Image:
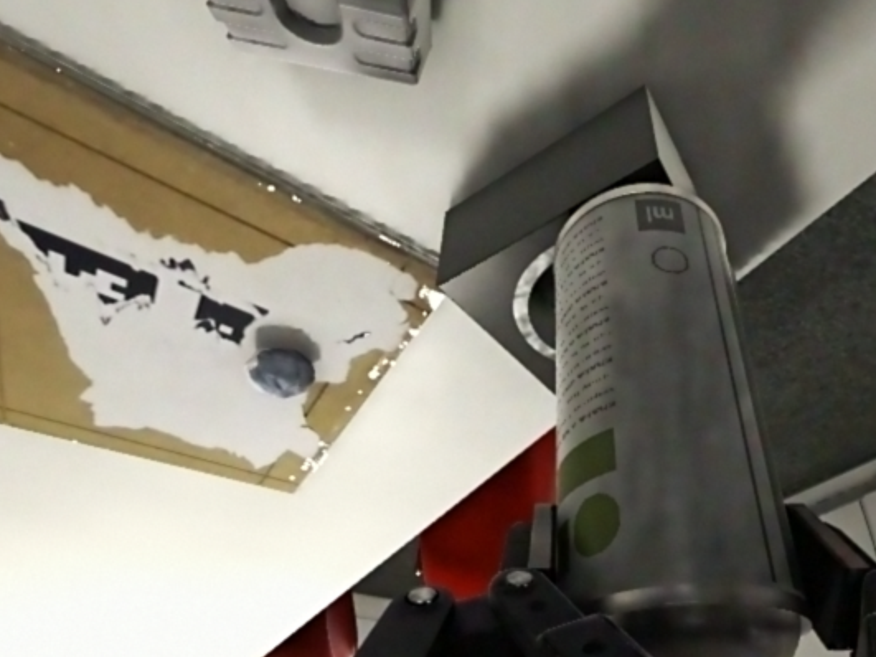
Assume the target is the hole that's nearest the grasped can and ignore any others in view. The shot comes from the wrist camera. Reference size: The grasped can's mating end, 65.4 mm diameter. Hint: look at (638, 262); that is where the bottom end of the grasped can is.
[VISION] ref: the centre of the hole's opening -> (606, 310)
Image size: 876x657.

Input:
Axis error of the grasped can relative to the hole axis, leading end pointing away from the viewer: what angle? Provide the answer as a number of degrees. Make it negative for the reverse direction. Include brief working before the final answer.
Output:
If it were straight, the grasped can would be seen about 40° from end-on
It's seen about 41° from end-on
Its rear end leans 41 - 40 = 1° away from the viewer, so its leading end points toward the viewer
Final answer: -1

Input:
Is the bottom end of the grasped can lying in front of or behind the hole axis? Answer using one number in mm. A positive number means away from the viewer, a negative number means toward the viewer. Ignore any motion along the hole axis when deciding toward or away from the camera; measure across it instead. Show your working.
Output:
Leading end at (638, 262), hole at (606, 310)
Gap along the axis ≈ 9.1 mm
Pushed straight in, it lands at (636, 246)
Its miss has a component of 58.6 px toward the viewer
Scale that way ≈ 1.87 px/mm
Offset = 58.6 / 1.87 = 31.3 mm
Final answer: -31.3

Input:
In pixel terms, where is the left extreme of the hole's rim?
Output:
(529, 320)

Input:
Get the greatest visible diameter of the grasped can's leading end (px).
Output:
173

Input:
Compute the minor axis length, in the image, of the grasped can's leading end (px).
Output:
137

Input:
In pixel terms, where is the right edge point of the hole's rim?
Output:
(685, 299)

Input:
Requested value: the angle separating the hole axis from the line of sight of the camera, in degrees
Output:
44

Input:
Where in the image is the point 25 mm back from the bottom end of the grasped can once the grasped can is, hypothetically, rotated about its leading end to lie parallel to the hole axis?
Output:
(644, 309)
